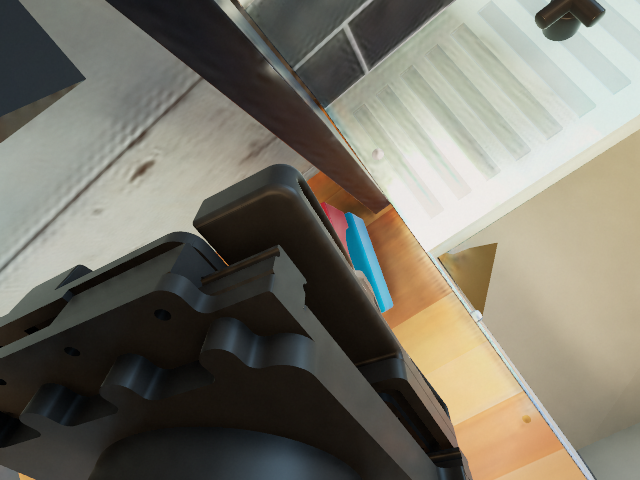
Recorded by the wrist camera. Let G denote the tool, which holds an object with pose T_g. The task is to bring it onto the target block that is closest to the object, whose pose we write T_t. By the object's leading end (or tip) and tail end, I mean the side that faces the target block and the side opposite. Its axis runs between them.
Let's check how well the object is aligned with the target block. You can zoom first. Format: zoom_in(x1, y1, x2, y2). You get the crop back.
zoom_in(250, 140, 460, 350)
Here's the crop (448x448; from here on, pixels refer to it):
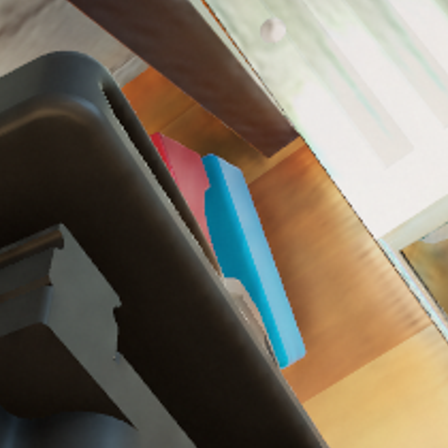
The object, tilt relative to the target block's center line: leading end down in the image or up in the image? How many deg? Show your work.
Leading end at [185, 283]
10 mm back along its center line: [171, 283]
If it were straight, that would be at [172, 283]
The difference has a component of 0.4 px up in the image
At about 4.17 px/mm, that's 0.4 / 4.17 = 0.1 mm
Its tail end leans asin(0.1 / 10) = 1° that way, so its leading end points down in the image
Answer: down, 1 degree
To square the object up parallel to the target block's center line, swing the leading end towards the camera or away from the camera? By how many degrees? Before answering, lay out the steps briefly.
If it were straight, the object would be seen about 18° from end-on
It's seen about 19° from end-on
Its tail end leans 19 - 18 = 1° away from the camera, so its leading end points towards the camera
Answer: away, 1 degree
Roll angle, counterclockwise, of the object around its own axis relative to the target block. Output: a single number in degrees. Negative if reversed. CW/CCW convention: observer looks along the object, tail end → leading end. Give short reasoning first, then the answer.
Across its leading end, its midline runs from [148, 175] to [225, 399]
Matched to the target block, that would run from [150, 174] to [223, 400]
So it's rolled about 1° counterclockwise
Answer: 1
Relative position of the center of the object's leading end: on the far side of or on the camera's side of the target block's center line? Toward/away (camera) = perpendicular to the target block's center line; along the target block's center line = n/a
far side
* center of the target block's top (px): [196, 275]
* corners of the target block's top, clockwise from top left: [113, 193], [213, 151], [289, 365], [179, 400]
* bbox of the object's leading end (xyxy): [99, 152, 282, 417]
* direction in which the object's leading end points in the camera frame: [0.38, 0.10, 0.92]
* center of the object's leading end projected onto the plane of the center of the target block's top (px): [188, 283]
